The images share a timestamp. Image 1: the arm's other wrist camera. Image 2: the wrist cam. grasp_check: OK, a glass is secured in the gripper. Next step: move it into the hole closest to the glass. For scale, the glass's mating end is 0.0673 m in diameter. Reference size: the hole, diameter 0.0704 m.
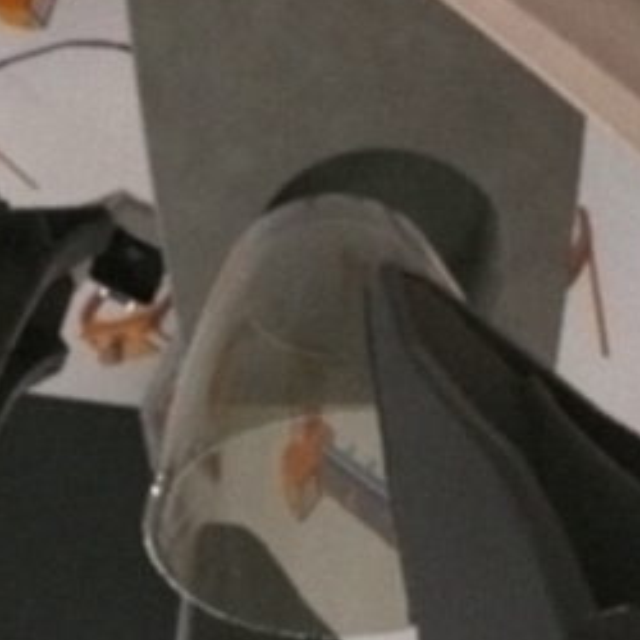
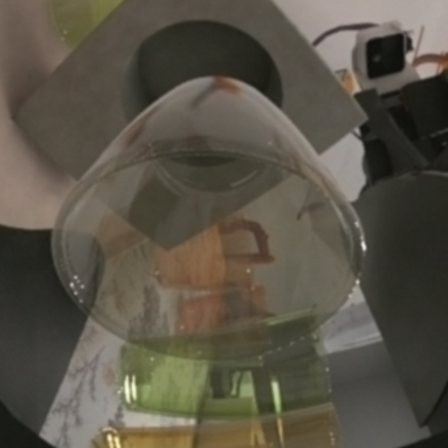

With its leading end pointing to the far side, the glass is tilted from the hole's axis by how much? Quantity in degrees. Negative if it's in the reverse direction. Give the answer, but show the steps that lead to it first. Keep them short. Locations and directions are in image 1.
If it were straight, the glass would be seen about 33° from end-on
It's seen about 37° from end-on
Its tail end leans 37 - 33 = 4° to the far side, so its leading end points to the near side
Answer: -4
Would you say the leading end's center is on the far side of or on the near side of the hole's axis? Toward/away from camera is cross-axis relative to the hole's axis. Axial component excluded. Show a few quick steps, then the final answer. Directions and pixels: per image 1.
Image 1: leading end at (331, 285), hole at (380, 267)
Image 2: leading end at (214, 138), hole at (200, 100)
Let g be the gap along the axis, d the offset away from image 1's camera, and s the offset to the right in image 1
s ≈ -12.7 mm
In image 1 it looks 4.2 mm out along the axis: 0.53 g + 0.85 d + 0.05 s = 4.2
In image 2 it looks 15.4 mm out along the axis: 0.44 g - 0.63 d - 0.64 s = 15.4
Solving: g = 13.0 mm, d = -2.4 mm
Answer: Near side
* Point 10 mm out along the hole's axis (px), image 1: (380, 288)
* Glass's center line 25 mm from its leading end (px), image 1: (335, 350)
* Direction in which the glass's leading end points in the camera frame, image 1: [-0.09, -0.54, 0.84]
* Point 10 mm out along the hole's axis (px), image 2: (199, 110)
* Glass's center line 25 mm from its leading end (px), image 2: (213, 169)
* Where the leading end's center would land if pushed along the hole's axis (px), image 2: (214, 123)
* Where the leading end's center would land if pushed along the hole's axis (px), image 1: (333, 259)
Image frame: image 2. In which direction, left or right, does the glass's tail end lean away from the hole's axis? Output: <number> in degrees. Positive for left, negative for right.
1
